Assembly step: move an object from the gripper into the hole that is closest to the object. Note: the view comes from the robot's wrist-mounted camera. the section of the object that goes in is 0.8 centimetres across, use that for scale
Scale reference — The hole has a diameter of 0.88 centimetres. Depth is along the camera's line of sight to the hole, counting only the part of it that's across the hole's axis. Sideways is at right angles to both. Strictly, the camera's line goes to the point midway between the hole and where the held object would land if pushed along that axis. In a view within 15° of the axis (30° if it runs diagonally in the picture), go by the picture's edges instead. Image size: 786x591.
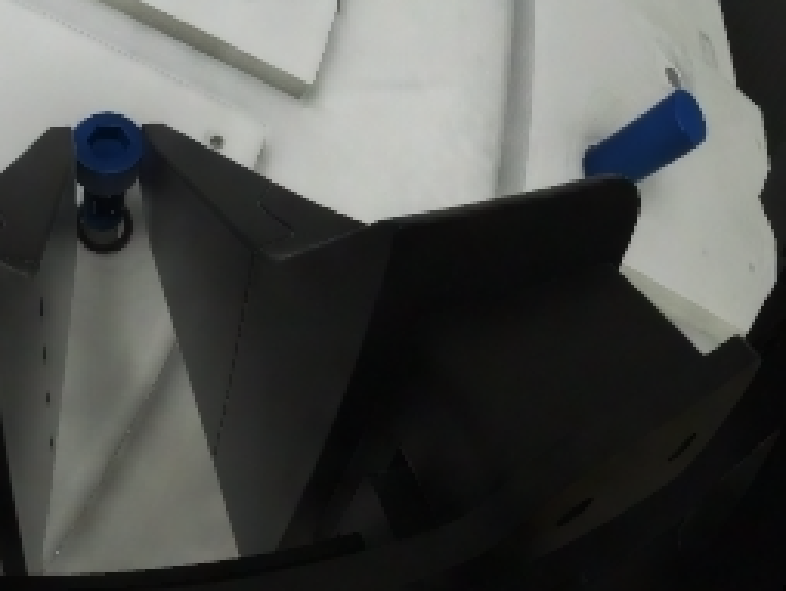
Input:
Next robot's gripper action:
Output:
Tilt the object's top 9° right and 7° to the near side, pivoting on its lower end. Move the object 1 mm right and 1 mm to the near side. Then slide it straight in.

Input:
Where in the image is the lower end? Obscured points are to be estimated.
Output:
(102, 214)

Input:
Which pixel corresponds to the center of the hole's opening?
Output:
(103, 224)

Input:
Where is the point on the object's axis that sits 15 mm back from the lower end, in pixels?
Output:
(105, 179)

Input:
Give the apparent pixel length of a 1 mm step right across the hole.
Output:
4.8

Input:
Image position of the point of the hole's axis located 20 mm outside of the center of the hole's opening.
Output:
(118, 194)

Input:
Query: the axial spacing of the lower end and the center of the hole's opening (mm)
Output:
1

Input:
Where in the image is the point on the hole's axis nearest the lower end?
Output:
(104, 222)

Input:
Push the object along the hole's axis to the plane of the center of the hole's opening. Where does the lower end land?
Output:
(101, 216)
